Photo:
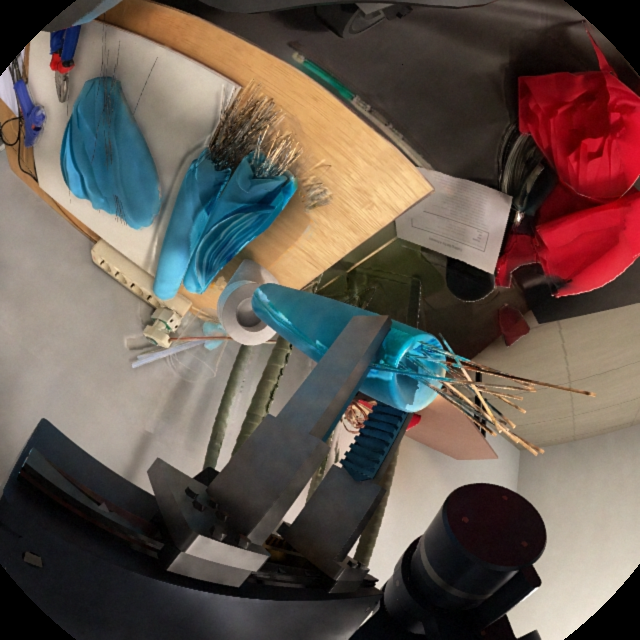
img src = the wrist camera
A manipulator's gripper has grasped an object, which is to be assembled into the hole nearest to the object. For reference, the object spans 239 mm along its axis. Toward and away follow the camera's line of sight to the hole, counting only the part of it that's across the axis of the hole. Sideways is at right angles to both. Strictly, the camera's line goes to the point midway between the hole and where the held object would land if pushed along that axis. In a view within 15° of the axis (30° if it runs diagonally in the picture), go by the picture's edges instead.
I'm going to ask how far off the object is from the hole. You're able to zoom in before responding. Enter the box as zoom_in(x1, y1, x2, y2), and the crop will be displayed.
zoom_in(210, 230, 360, 380)
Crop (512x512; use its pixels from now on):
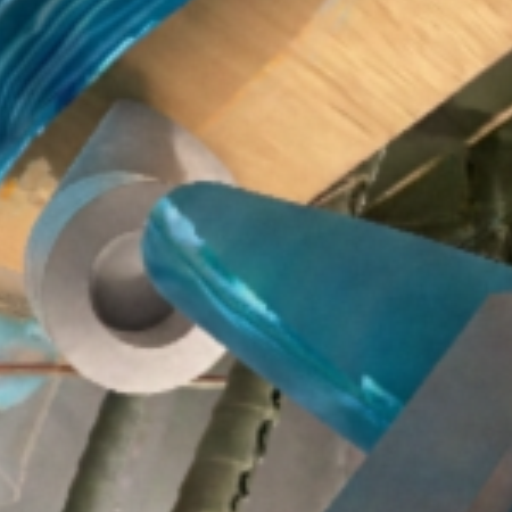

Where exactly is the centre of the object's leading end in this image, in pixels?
(206, 248)

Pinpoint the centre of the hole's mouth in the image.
(148, 289)

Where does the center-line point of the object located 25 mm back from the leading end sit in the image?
(237, 263)

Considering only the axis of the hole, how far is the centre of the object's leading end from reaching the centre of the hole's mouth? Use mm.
Hard to tell at this size: about 30 to 62 mm. A closer look would settle it.

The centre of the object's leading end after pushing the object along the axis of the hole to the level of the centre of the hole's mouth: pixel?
(152, 224)

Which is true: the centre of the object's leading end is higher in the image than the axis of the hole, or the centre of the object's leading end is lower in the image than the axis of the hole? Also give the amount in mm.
19.0 mm higher

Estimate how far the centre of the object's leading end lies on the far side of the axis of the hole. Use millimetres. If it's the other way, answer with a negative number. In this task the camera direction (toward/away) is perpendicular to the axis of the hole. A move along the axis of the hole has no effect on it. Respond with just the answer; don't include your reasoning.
-9.9

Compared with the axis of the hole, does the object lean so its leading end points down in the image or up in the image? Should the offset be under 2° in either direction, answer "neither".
neither
